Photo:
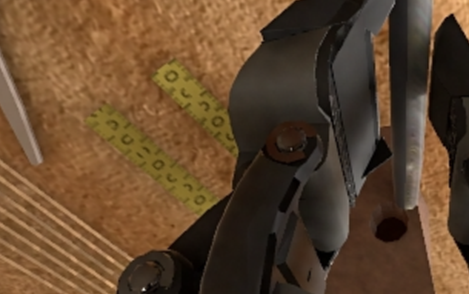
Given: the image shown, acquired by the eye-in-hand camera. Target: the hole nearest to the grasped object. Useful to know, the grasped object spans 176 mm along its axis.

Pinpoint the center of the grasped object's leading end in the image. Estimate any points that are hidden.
(406, 199)
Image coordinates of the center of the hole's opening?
(388, 221)
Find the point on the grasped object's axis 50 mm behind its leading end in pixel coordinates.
(408, 120)
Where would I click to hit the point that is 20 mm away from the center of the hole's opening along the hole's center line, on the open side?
(386, 212)
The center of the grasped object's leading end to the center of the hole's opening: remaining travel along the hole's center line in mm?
Can't tell exactly when looking along the axis: roughly 0 to 13 mm. A look from the side would help.
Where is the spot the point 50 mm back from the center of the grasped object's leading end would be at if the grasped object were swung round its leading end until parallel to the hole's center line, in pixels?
(406, 164)
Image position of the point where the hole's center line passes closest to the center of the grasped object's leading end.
(388, 220)
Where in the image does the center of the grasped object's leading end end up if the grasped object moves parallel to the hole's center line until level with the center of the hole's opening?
(406, 201)
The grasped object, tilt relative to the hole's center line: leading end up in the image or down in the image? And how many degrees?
Down, 19 degrees
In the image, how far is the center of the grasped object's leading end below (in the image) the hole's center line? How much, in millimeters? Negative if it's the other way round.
-8.5
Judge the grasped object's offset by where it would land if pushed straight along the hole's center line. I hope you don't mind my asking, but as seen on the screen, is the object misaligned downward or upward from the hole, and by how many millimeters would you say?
Upward, 8.5 mm
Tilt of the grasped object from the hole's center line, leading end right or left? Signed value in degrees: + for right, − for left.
-1
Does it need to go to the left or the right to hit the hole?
left
